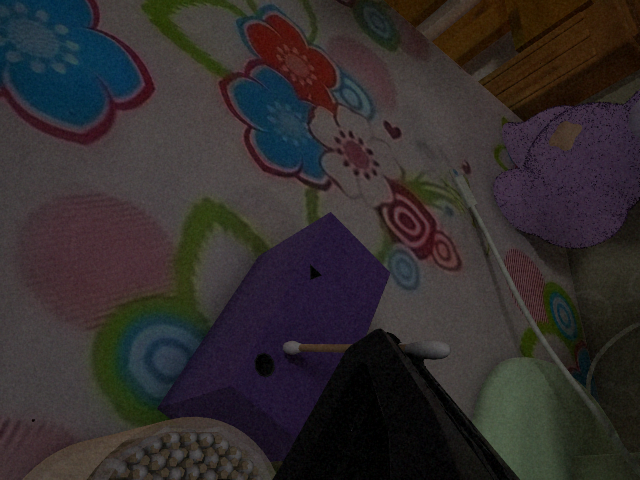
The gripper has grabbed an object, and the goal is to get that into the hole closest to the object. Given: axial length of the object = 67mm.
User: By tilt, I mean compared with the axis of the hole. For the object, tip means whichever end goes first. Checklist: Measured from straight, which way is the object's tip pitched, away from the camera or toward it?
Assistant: The tip is pitched 9° away from the camera.

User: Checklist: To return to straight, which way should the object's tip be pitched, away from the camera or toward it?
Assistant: The tip should be pitched 9° toward the camera.

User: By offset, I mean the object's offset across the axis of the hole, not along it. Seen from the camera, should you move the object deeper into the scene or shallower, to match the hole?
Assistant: Shallower

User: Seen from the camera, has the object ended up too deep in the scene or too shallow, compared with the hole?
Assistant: Too deep

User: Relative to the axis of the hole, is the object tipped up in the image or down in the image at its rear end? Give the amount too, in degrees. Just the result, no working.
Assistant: Down, 10 degrees

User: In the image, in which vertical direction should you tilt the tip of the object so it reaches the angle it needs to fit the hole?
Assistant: Down

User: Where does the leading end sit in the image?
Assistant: (285, 347)

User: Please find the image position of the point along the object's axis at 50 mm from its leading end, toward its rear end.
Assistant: (393, 349)

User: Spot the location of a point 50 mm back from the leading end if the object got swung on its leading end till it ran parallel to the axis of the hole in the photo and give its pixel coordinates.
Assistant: (404, 304)

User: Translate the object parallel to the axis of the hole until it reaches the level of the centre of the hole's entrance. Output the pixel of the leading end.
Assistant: (276, 350)

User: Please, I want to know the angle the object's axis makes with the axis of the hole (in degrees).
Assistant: 14 degrees
